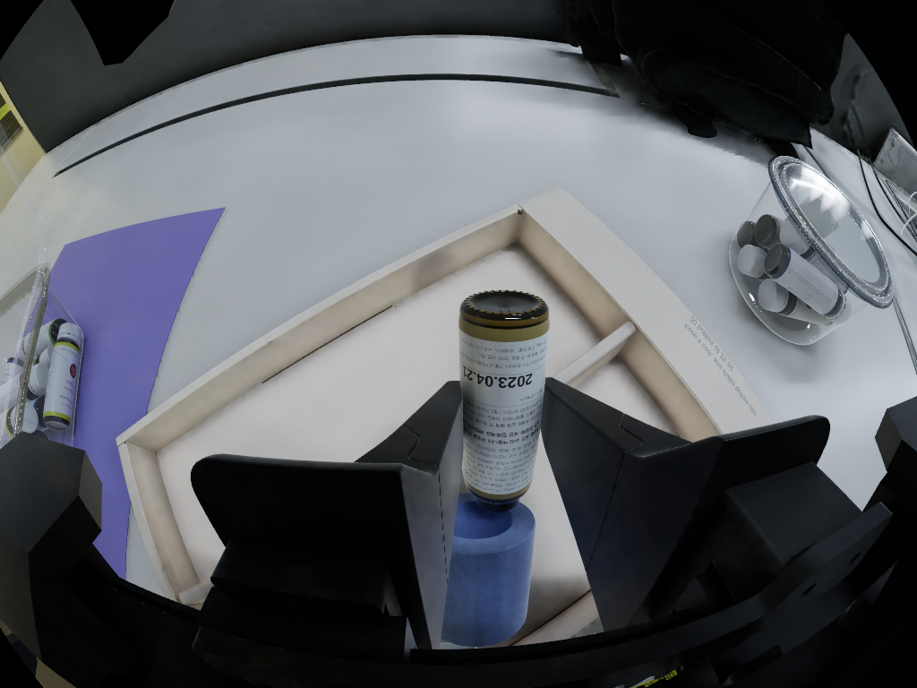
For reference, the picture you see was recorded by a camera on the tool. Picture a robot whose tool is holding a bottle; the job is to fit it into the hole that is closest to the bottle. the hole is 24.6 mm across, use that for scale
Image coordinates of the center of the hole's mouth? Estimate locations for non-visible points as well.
(475,518)
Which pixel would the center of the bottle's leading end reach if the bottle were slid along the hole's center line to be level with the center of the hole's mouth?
(496,503)
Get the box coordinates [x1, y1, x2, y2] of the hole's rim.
[437, 501, 513, 538]
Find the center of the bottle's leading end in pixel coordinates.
(497,495)
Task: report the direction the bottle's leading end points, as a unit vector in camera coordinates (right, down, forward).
[0.03, 0.91, 0.41]
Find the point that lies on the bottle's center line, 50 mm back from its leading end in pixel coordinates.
(502,370)
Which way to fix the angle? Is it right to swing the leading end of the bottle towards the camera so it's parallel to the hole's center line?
yes
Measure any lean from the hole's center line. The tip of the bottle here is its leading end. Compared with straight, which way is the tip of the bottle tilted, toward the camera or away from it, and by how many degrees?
Away from the camera, 20.1°
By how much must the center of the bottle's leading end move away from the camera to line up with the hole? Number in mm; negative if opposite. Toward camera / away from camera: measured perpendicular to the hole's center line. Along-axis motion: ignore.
-10.8
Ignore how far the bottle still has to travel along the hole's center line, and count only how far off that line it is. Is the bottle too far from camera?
Yes
